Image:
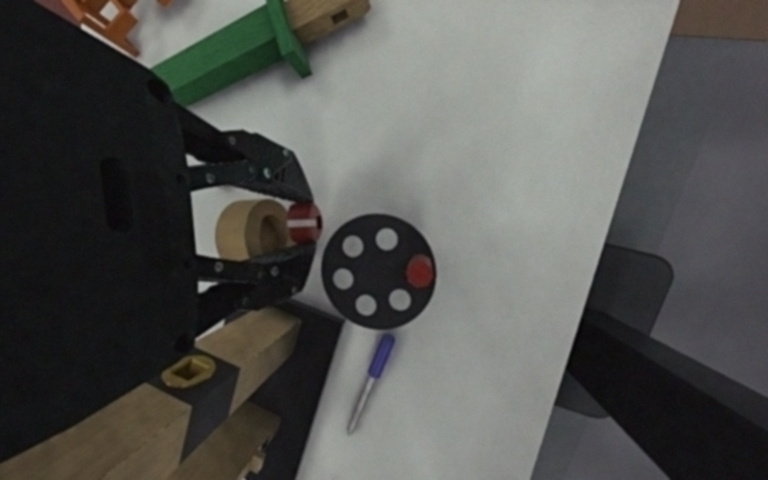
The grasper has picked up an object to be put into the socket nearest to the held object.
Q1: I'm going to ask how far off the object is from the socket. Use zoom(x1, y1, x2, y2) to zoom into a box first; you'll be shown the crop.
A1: zoom(220, 140, 360, 280)
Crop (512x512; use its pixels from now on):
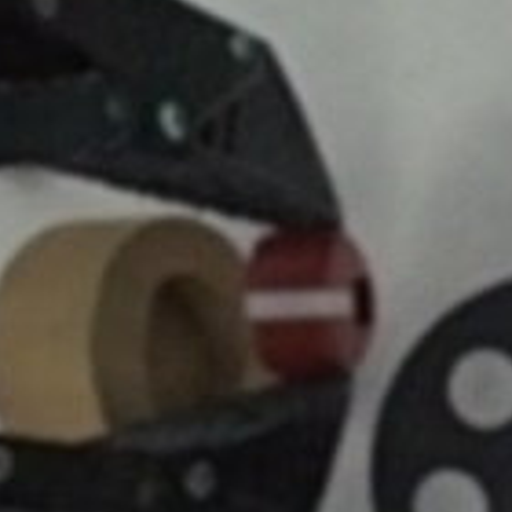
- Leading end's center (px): [275, 305]
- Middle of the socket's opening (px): [198, 354]
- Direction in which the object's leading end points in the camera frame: [-1.00, 0.03, 0.06]
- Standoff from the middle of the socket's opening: 20.8 mm
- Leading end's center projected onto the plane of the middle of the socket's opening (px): [193, 308]
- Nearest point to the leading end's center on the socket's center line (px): [279, 351]
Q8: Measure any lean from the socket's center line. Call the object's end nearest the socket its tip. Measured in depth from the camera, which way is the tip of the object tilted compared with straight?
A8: Toward the camera
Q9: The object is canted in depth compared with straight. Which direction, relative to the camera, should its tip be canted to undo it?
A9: Away from the camera
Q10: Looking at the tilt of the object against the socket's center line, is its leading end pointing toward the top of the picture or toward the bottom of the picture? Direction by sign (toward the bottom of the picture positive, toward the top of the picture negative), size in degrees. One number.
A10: 0
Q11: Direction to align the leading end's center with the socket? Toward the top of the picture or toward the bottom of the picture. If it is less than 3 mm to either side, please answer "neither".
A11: Down
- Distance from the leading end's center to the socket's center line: 10.7 mm
